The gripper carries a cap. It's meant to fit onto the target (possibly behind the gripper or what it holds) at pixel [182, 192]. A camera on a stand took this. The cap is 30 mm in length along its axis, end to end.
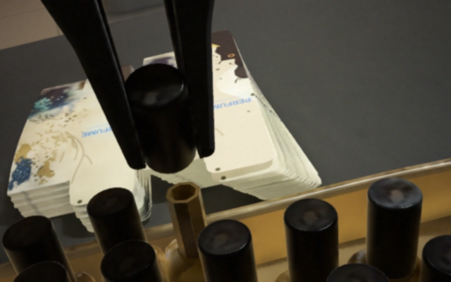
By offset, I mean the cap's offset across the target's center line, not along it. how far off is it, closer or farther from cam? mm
closer, 10.0 mm
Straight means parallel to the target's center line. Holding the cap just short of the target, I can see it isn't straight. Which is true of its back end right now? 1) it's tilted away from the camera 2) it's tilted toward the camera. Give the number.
2
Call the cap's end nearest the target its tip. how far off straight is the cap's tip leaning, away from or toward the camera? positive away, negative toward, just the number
+22°
